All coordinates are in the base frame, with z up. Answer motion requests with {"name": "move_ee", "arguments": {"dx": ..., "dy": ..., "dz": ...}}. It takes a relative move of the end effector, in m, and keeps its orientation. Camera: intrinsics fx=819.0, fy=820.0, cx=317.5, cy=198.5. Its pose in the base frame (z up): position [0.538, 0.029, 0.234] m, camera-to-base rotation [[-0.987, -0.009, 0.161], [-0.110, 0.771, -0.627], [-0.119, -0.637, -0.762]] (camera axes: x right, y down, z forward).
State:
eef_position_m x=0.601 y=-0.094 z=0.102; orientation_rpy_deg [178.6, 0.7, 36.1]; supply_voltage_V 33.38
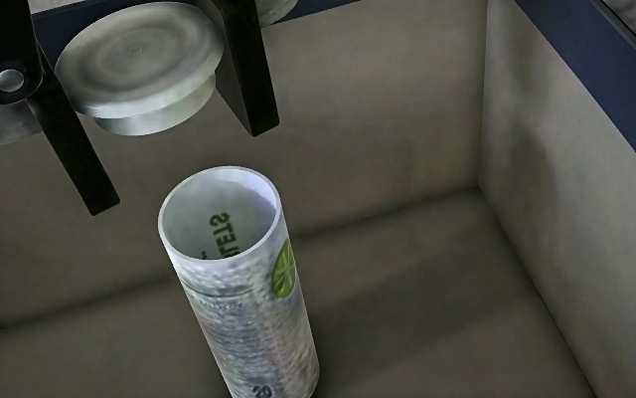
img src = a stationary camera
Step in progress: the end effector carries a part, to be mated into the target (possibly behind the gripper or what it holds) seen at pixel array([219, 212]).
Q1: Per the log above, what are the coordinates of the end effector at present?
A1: x=0.601 y=-0.094 z=0.102

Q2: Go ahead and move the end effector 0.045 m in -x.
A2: {"name": "move_ee", "arguments": {"dx": -0.045, "dy": 0.000, "dz": 0.000}}

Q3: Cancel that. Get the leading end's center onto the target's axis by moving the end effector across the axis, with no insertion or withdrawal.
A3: {"name": "move_ee", "arguments": {"dx": -0.008, "dy": 0.005, "dz": 0.000}}

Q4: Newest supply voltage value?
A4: 33.38 V
